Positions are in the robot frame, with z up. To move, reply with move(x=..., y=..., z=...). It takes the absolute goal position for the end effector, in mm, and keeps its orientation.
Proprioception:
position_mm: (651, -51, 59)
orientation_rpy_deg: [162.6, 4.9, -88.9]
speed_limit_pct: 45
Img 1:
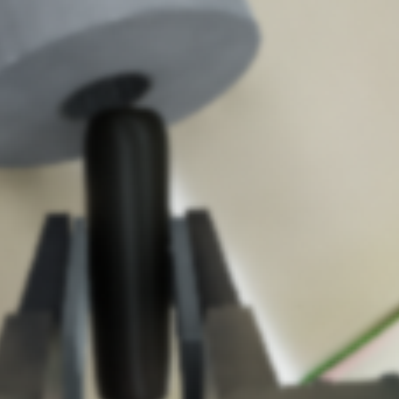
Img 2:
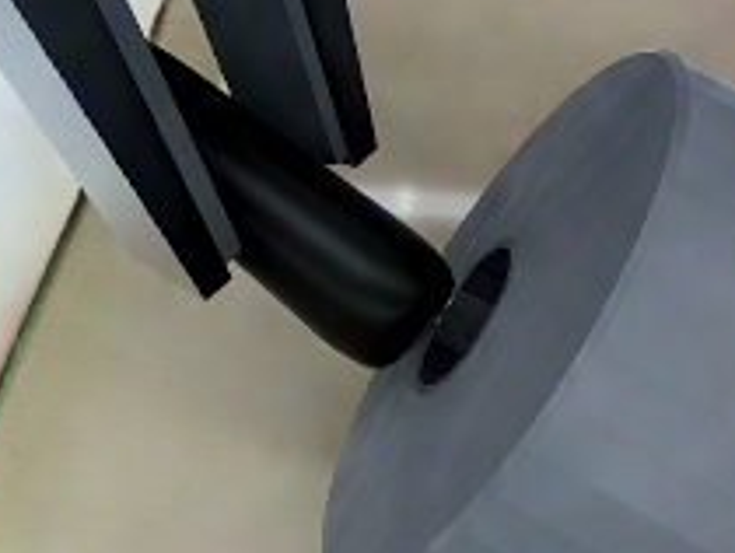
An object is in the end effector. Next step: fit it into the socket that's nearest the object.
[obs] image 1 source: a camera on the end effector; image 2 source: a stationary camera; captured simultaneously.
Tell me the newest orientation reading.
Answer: [162.6, 4.9, -88.9]
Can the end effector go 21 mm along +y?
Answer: move(x=651, y=-30, z=59)
